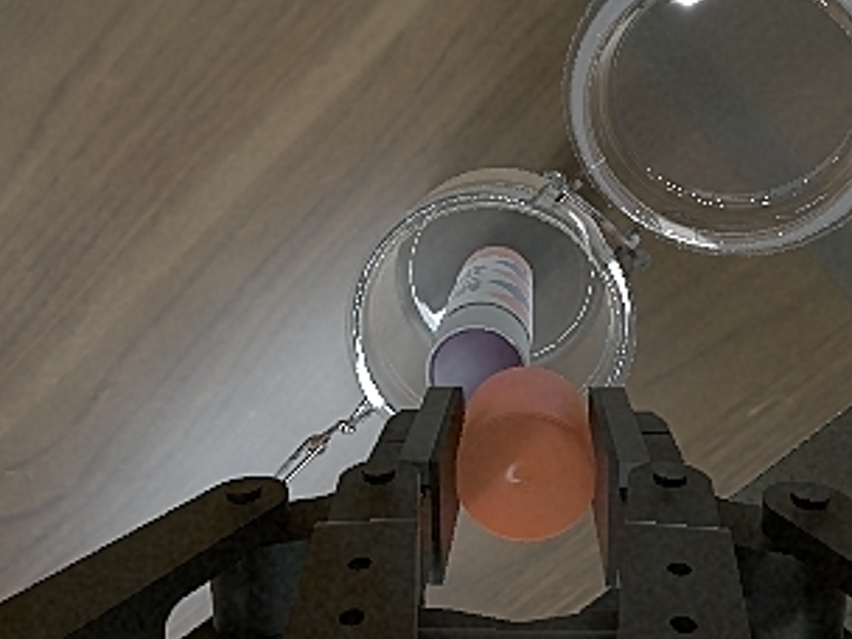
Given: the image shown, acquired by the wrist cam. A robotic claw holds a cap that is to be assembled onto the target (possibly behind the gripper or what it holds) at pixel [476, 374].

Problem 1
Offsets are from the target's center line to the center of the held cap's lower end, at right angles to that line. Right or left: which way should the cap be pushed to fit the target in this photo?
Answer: It should be pushed to the left.
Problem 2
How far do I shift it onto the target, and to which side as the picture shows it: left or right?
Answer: 12.7 mm to the left
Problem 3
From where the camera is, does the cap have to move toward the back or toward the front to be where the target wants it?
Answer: front
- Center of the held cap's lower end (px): (526, 425)
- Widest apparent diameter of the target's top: 104 px
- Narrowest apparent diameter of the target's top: 96 px
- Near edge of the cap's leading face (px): (534, 366)
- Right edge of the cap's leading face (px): (589, 432)
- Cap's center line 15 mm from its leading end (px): (525, 456)
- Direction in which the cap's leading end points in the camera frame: [0.05, -0.25, 0.97]
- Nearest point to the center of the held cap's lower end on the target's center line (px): (470, 404)
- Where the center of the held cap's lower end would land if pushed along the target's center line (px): (527, 392)
